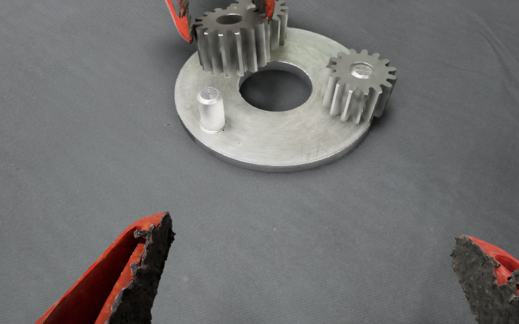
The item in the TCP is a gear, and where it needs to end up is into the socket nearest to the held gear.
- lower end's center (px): [235, 60]
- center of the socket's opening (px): [275, 84]
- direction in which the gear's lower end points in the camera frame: [0.07, 0.74, 0.67]
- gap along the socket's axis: 0.0272 m
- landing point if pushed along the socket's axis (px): [237, 93]

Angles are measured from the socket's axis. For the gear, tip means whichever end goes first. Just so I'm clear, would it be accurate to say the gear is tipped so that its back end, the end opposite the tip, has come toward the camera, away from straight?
No

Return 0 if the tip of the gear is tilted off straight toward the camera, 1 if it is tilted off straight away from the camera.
0

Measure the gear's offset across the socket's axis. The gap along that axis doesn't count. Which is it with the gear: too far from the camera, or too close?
Too close to the camera, 8.7 mm.

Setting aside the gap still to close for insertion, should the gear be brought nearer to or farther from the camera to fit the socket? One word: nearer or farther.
farther

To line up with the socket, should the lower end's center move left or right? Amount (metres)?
0.0259 m right

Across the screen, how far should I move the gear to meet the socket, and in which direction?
25.9 mm to the right

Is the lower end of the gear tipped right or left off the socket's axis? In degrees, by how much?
4.4° right
